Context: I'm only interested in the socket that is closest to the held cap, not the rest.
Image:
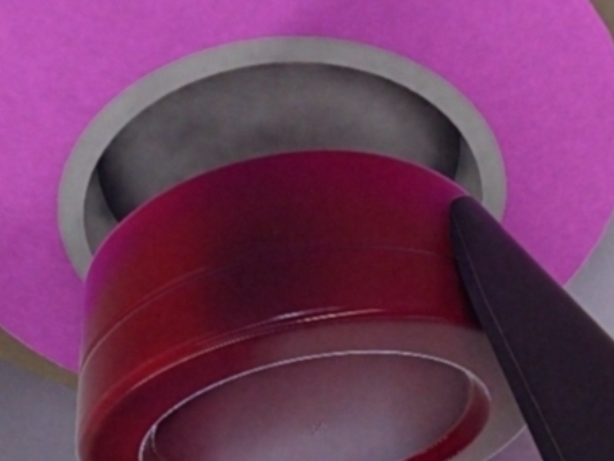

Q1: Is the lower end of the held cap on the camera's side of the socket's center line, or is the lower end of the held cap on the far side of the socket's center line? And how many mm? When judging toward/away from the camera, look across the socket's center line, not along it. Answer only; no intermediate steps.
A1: Far side, 2.1 mm
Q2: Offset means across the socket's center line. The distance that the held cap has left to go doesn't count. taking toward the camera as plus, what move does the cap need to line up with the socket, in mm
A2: +2.1 mm
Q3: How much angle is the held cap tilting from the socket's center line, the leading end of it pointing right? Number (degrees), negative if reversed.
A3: -3.4
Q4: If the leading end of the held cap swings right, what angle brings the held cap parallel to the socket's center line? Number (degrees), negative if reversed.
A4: 3.4
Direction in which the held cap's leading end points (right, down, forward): [-0.15, -0.71, 0.69]
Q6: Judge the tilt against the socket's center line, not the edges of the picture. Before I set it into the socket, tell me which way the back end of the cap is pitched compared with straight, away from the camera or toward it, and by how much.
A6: Away from the camera by 4.7°
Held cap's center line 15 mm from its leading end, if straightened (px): (306, 420)
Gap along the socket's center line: 7.8 mm
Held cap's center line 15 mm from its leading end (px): (316, 425)
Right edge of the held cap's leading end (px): (490, 266)
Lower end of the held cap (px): (294, 295)
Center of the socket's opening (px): (287, 231)
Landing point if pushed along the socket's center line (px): (289, 243)
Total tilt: 5.8°
